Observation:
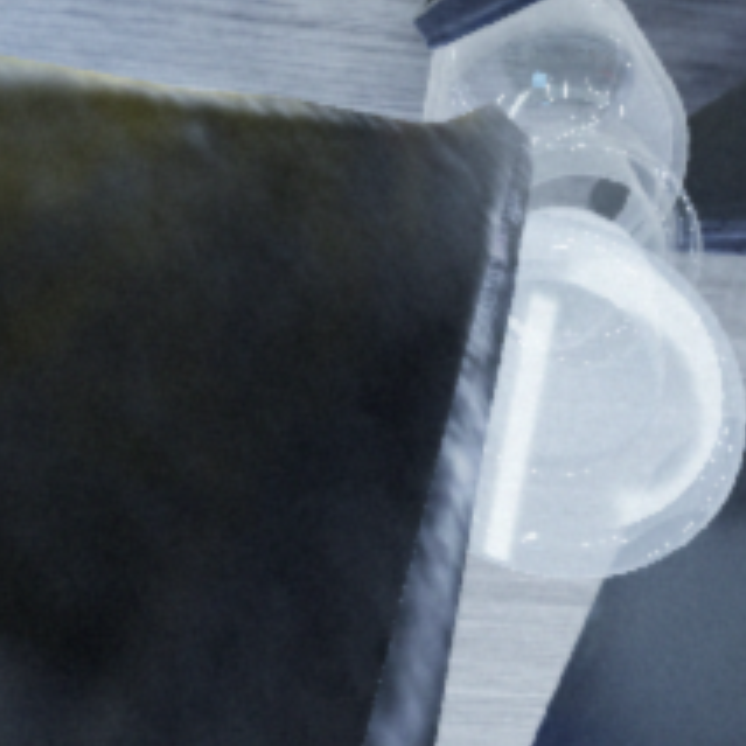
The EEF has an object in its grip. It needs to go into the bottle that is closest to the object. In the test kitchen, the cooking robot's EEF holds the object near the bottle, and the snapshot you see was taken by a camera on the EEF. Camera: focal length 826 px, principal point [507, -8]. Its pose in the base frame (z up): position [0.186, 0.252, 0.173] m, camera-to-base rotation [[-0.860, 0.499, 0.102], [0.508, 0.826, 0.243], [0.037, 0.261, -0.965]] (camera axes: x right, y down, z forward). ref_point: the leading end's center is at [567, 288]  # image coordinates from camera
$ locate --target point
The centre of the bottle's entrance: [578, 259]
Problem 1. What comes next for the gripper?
Swing the object's back end 12.2 degrees right and 6.0 degrees away from the camera, pivoting on its leading end. Move the object 0.21 cm right and 0.07 cm away from the camera. Then push it straight in.
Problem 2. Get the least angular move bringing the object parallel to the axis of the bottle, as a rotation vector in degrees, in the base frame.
[-10, -9, 0]
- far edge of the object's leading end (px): [580, 367]
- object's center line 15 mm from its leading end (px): [549, 365]
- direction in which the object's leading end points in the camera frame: [0.19, -0.20, 0.96]
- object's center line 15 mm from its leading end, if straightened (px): [582, 374]
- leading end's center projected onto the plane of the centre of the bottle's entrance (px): [562, 258]
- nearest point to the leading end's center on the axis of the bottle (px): [584, 289]
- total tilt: 13.5 degrees
